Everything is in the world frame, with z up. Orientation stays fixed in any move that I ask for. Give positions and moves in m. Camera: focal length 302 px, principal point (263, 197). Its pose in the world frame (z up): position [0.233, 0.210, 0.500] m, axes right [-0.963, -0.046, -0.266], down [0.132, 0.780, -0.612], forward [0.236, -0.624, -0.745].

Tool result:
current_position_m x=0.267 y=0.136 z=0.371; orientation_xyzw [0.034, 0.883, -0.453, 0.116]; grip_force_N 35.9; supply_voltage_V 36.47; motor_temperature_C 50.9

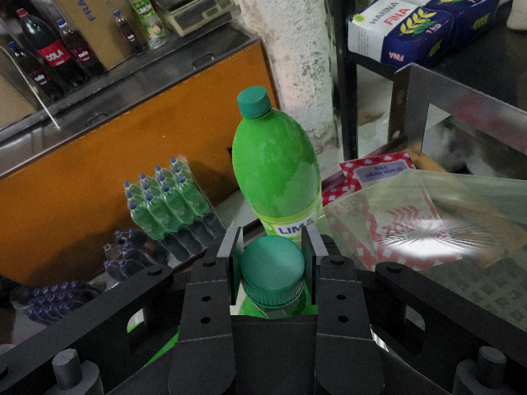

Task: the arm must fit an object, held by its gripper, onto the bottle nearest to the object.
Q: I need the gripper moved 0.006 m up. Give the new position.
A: x=0.267 y=0.136 z=0.377
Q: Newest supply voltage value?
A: 36.47 V
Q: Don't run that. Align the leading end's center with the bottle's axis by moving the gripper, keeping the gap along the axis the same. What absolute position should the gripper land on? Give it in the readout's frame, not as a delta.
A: x=0.272 y=0.134 z=0.371
